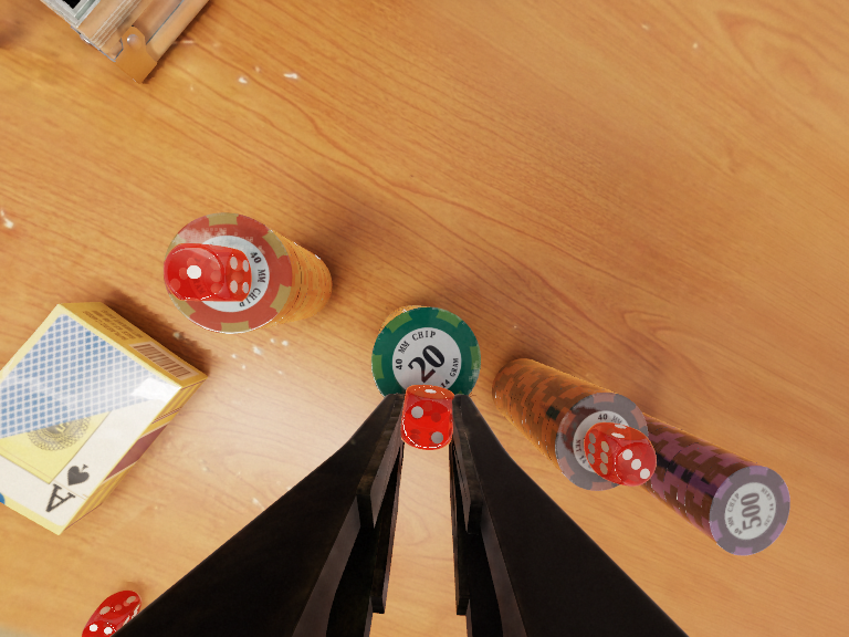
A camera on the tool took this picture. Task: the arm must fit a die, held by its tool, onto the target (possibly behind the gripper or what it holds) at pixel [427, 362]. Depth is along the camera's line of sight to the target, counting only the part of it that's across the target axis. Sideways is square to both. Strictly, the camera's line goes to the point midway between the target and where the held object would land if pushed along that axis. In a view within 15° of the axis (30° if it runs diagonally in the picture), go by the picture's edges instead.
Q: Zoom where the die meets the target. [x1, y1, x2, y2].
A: [270, 290, 610, 630]
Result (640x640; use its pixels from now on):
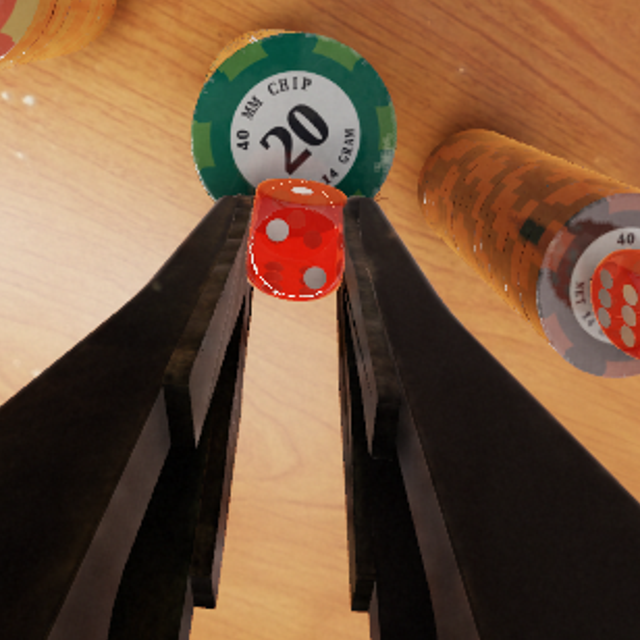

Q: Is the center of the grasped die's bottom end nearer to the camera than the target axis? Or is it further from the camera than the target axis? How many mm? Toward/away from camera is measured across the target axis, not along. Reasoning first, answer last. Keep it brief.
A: Leading end at (296, 219), target at (296, 136)
Gap along the axis ≈ 2.6 mm
Pushed straight on, it lands at (295, 214)
Its miss has a component of 70.8 px further from the camera
Scale that way ≈ 5.07 px/mm
Offset = 70.8 / 5.07 = 14.0 mm
Answer: Further, 14.0 mm

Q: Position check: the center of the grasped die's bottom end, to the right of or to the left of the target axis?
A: Left

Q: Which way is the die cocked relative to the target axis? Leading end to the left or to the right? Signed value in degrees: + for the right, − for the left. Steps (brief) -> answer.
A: Leading end at (296, 219)
10 mm back along its center line: (296, 239)
If it were straight, that would be at (304, 240)
The difference has a component of 6.7 px to the left
At about 5.93 px/mm, that's 6.7 / 5.93 = 1.1 mm
Its rear end leans asin(1.1 / 10) = 6° that way, so its leading end points to the right
Answer: 6
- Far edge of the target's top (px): (336, 228)
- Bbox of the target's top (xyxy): [191, 32, 396, 238]
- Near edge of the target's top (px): (254, 40)
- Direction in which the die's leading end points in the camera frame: [0.02, -0.04, 1.00]
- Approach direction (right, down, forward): [-0.11, -0.06, 0.99]
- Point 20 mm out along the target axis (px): (312, 163)
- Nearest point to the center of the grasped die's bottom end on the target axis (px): (297, 139)
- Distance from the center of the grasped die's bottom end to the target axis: 15.3 mm
